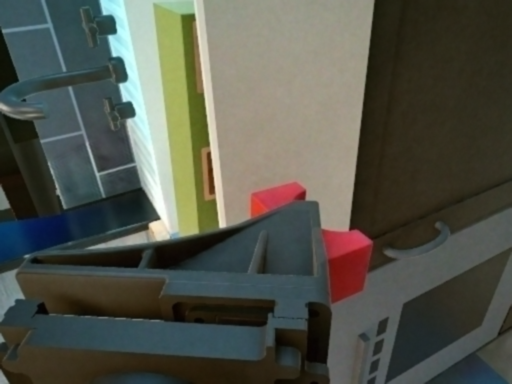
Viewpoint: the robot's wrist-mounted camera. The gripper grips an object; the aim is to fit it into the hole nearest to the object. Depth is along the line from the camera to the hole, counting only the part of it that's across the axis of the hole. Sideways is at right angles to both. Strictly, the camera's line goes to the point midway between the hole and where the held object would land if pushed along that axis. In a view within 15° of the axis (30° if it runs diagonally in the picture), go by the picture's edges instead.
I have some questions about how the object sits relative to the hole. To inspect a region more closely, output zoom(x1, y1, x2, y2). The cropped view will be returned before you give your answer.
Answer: zoom(170, 130, 360, 320)
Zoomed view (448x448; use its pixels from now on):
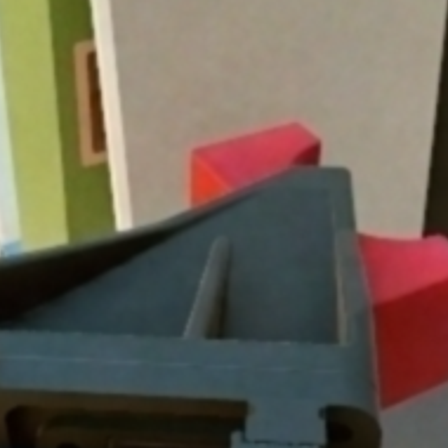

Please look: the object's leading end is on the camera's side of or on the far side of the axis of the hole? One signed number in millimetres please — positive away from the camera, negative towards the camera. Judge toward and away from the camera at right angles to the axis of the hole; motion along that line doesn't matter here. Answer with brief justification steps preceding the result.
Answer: Leading end at (242, 187), hole at (141, 92)
Gap along the axis ≈ 53.9 mm
Pushed straight in, it lands at (143, 88)
Its miss has a component of 1.6 px towards the camera
Scale that way ≈ 2.95 px/mm
Offset = 1.6 / 2.95 = 0.5 mm
So: -0.5

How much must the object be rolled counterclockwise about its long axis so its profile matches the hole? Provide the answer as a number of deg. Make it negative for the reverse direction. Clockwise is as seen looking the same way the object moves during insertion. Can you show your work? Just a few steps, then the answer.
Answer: Across its leading end, its midline runs from (187, 202) to (293, 172)
Matched to the hole, that would run from (187, 203) to (293, 171)
So it's rolled about 1° clockwise
So: 1
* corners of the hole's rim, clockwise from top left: (86, 52), (191, 30), (191, 128), (92, 154)
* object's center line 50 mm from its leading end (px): (373, 315)
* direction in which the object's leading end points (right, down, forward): [-0.47, -0.46, 0.75]
